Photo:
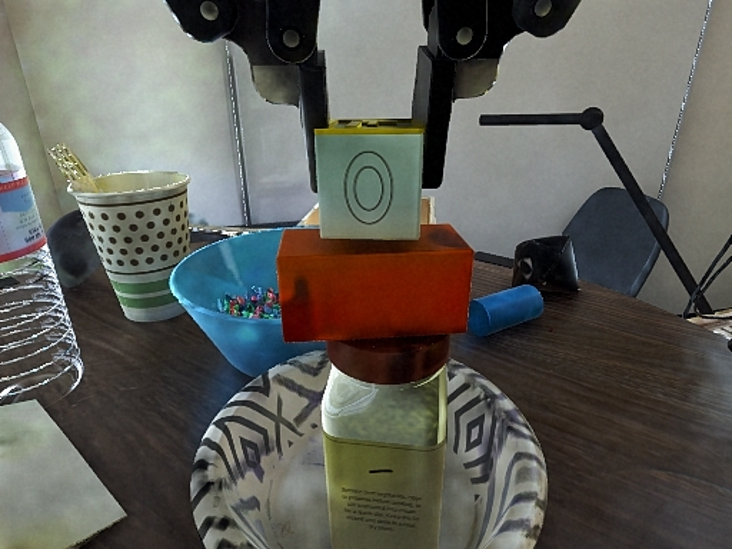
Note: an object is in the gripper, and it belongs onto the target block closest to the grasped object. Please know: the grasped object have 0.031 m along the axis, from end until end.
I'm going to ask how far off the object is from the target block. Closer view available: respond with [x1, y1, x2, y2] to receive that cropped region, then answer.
[170, 0, 530, 360]
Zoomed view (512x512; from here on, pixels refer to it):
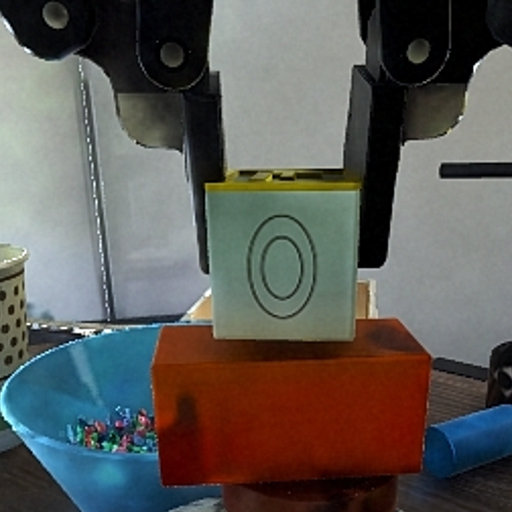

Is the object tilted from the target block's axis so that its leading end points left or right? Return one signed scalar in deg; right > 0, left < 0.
0.7

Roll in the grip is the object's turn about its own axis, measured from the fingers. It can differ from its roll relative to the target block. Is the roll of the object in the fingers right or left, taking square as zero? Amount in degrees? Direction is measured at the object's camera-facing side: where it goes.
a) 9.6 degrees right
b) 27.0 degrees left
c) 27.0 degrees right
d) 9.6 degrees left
d

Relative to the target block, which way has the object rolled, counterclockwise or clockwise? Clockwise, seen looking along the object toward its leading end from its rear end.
clockwise

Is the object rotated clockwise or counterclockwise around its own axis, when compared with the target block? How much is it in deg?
clockwise, 11.1 degrees
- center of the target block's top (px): (287, 338)
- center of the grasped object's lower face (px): (288, 319)
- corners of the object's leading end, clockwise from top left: (234, 301), (353, 302), (354, 342), (211, 340)
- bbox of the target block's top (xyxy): [148, 316, 434, 366]
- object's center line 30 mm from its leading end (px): (286, 179)
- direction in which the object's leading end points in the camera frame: [0.02, 0.92, 0.40]
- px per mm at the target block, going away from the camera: 1.4

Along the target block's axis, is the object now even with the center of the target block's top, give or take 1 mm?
no
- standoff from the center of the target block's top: 4.4 mm
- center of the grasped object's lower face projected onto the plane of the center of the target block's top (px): (288, 338)
